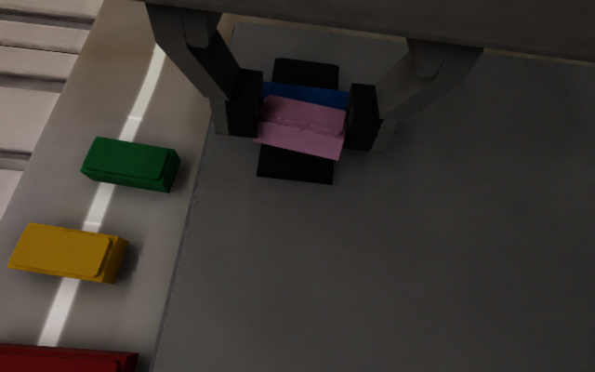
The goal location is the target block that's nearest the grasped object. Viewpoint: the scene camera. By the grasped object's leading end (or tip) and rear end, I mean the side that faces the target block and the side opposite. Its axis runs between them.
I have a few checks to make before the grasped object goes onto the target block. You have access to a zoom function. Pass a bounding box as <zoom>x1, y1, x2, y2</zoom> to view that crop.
<zoom>180, 40, 420, 280</zoom>
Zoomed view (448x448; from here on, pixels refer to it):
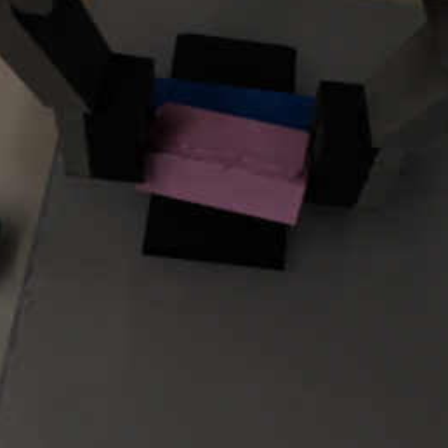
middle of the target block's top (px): [230, 110]
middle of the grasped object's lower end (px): [223, 182]
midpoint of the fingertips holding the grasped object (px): [224, 176]
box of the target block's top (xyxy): [123, 72, 332, 148]
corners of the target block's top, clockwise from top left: [133, 72], [332, 97], [331, 148], [123, 123]
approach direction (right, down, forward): [-0.07, 0.38, 0.92]
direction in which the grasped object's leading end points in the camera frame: [-0.11, 0.67, 0.73]
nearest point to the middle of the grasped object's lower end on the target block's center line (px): [232, 98]
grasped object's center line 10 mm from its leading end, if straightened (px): [227, 154]
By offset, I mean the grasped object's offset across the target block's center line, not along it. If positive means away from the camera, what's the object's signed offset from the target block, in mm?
-21.4 mm
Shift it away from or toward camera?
Away
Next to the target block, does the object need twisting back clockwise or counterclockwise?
counterclockwise
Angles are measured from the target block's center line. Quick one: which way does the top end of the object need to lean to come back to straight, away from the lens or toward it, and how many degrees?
Toward the lens, 20°
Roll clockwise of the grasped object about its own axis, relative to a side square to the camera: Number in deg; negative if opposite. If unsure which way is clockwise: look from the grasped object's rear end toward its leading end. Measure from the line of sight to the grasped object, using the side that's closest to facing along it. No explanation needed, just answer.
7
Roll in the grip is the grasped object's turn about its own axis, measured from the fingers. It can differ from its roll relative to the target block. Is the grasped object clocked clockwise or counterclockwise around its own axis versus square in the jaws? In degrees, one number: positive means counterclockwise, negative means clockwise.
-10
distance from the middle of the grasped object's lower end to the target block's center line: 21.4 mm
